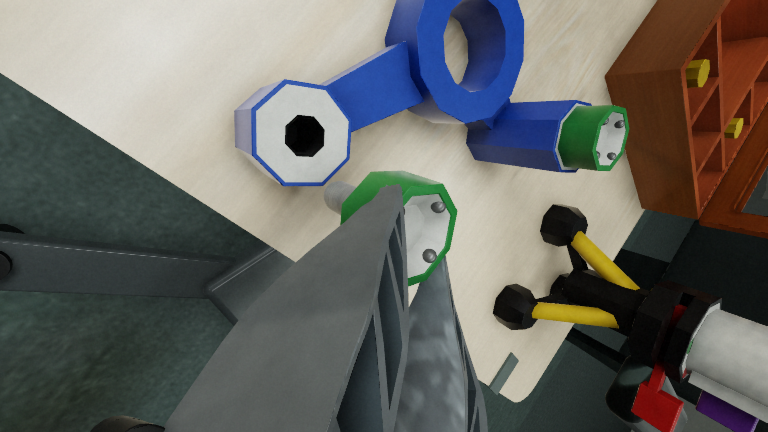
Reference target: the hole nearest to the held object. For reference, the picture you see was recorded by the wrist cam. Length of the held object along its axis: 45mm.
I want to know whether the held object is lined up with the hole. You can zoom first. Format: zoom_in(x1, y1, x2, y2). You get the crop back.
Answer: zoom_in(190, 60, 440, 310)
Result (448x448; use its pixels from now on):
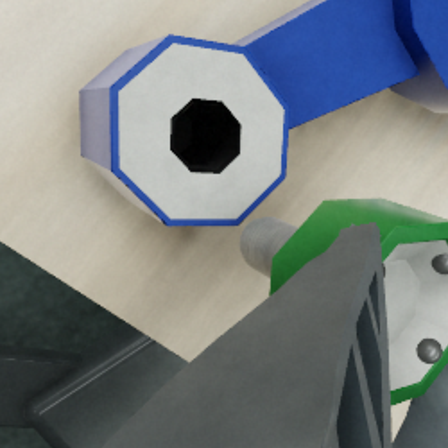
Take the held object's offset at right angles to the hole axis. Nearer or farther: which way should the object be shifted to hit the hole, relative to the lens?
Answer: Nearer
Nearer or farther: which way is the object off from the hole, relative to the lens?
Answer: Farther
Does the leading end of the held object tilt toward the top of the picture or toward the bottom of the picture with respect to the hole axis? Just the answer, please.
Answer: up
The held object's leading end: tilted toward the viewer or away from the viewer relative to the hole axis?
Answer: toward
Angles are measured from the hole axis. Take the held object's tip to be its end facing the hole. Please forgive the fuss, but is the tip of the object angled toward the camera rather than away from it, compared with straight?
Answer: Yes
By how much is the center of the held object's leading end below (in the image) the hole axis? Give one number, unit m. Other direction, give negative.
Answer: 0.0163
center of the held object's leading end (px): (259, 240)
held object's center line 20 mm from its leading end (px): (315, 269)
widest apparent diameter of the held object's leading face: 50 px
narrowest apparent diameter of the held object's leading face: 42 px
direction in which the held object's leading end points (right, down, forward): [-0.62, -0.32, 0.71]
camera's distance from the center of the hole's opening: 12.2 cm
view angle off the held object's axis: 35°
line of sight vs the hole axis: 18°
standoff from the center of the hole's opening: 0.0058 m
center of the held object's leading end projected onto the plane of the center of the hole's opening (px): (248, 234)
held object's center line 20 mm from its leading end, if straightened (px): (303, 261)
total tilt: 9°
